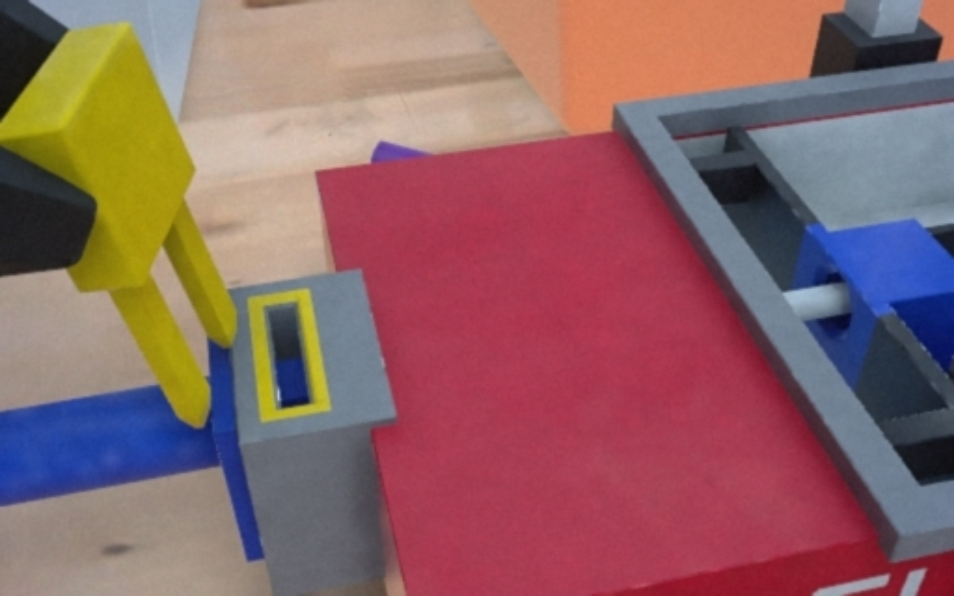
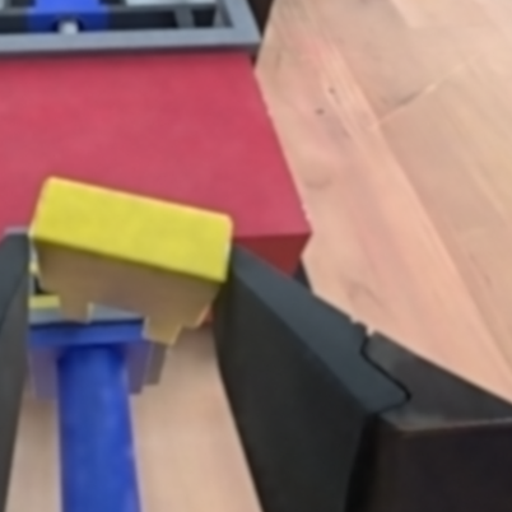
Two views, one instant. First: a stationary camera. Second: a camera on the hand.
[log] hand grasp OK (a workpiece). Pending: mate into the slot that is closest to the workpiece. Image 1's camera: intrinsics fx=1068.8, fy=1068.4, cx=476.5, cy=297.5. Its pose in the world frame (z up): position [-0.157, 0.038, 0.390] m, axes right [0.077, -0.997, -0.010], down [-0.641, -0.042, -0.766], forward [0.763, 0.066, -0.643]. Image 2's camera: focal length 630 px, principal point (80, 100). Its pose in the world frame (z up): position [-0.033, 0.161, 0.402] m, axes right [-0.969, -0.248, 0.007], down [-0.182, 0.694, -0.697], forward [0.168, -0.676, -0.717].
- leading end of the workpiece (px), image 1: (216, 377)
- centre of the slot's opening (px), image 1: (286, 350)
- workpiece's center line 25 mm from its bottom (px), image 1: (162, 269)
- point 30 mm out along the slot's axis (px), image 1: (264, 217)
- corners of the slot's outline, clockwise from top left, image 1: (262, 304), (296, 299), (313, 401), (275, 408)
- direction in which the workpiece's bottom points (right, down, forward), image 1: [0.20, 0.74, 0.64]
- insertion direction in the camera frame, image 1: [0.01, 0.77, 0.64]
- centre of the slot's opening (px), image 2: (87, 281)
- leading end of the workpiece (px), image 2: (116, 326)
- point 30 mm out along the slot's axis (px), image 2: (89, 213)
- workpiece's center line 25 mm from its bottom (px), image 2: (121, 294)
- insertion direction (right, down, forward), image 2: [-0.01, 0.70, 0.72]
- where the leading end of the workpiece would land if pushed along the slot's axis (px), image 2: (116, 329)
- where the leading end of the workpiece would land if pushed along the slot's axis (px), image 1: (218, 384)
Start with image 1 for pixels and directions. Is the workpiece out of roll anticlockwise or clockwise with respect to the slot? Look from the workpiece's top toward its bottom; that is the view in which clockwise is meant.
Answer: clockwise
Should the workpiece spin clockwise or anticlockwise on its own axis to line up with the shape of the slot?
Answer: anticlockwise
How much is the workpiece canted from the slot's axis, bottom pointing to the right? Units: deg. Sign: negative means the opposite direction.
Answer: 11
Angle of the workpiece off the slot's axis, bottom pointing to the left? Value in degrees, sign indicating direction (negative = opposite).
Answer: -11
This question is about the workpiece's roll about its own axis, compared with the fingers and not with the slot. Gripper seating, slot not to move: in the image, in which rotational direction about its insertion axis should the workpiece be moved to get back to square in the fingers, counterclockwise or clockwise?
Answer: Counterclockwise
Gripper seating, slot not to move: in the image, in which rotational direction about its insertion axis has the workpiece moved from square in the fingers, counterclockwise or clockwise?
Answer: Clockwise
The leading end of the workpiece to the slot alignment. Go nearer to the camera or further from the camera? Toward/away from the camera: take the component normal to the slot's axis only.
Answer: further
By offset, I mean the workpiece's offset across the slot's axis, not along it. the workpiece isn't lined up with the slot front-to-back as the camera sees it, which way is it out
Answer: forward, toward the camera
